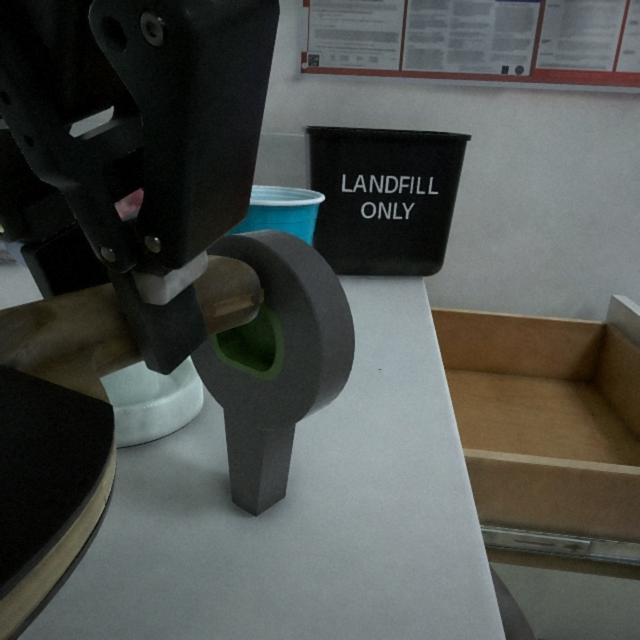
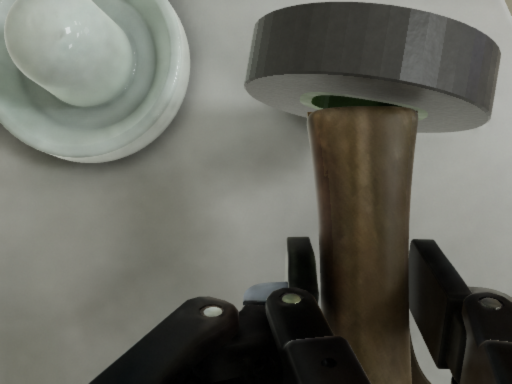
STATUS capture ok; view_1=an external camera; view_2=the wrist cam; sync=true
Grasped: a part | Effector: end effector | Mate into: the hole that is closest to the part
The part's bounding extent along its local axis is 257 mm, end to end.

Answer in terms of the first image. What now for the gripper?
Tilt the part's tail end 4° toward the top of the picture and 10° away from the viewer, pivoting on its leading end. Move the part 2.0 cm toward the bottom of the picture and 0.6 cm away from the viewer. Then push it straight in.
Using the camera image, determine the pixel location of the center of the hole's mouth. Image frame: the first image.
(244, 336)
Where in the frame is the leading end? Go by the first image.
(228, 288)
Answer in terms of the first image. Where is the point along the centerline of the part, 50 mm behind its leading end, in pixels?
(134, 320)
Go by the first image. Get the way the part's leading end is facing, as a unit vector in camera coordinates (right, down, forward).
[0.47, -0.26, 0.84]
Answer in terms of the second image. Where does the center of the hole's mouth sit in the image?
(361, 108)
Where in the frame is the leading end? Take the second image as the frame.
(361, 112)
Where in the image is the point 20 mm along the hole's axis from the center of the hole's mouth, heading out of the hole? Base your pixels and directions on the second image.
(352, 164)
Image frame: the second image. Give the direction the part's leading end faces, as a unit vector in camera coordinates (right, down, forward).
[-0.02, -1.00, 0.04]
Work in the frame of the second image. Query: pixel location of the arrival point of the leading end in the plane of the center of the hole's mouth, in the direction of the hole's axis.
(364, 94)
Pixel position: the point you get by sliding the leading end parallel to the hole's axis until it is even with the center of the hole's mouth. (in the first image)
(239, 285)
